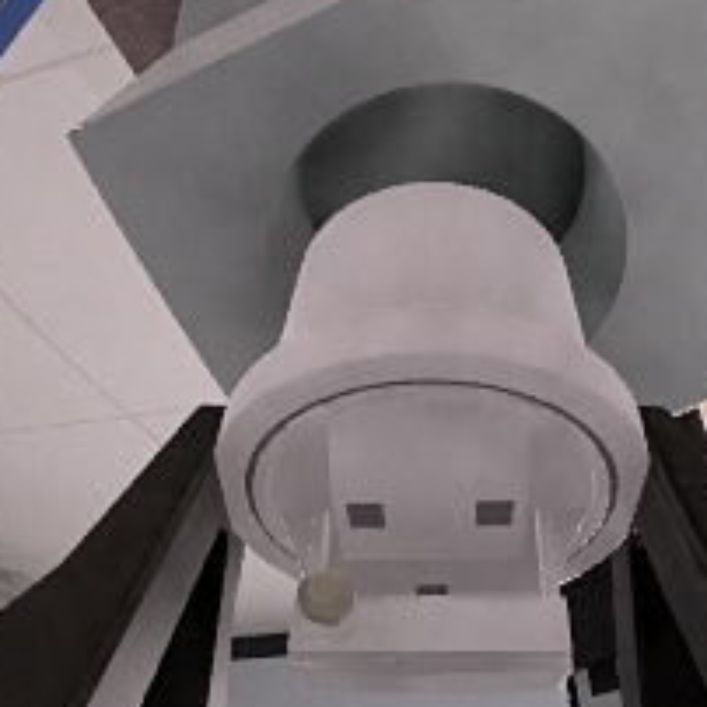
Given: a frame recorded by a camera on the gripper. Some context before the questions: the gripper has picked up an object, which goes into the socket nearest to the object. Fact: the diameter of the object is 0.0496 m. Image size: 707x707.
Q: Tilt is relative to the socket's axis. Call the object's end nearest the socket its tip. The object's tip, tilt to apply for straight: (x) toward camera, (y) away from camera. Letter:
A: y

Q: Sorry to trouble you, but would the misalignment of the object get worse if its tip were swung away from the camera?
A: No

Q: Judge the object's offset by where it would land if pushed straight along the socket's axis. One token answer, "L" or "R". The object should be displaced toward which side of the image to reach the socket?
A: R

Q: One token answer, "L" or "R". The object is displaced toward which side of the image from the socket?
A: L

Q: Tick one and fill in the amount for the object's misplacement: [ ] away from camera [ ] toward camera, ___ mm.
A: Away from camera, 3.2 mm
